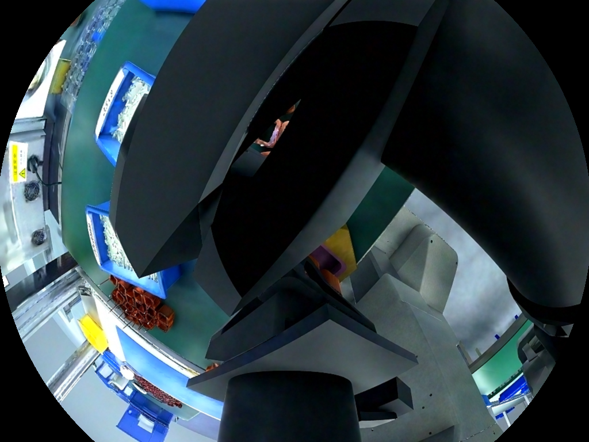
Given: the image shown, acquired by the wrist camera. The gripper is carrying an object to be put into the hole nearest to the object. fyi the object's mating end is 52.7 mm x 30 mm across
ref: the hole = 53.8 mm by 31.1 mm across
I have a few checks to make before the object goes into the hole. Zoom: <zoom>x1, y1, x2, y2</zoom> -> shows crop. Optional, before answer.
<zoom>260, 220, 370, 330</zoom>
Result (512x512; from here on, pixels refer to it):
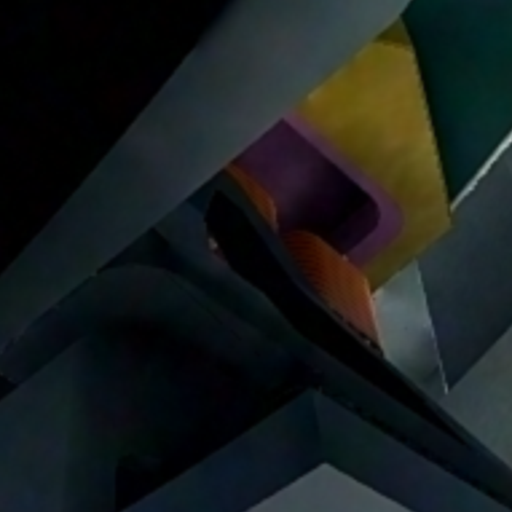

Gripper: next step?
Tilt the object's tail end 3.5 deg left and 2.9 deg towards the camera, pivoting on its leading end. Move the object 4.9 mm right and 2.2 mm away from the camera. Then push it straight in.

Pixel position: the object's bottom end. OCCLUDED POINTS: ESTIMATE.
(236, 259)

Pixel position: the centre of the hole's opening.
(261, 187)

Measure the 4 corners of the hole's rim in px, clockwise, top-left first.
(127, 157), (222, 65), (392, 214), (296, 295)

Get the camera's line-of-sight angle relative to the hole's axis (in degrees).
29.4 deg

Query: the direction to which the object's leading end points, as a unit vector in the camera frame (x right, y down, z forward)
[0.03, -0.37, 0.93]

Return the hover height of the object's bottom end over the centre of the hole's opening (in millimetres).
32.7 mm

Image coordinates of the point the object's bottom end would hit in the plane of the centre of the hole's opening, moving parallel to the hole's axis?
(240, 178)

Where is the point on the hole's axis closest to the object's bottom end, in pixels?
(261, 269)

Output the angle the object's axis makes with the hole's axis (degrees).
4.6 deg
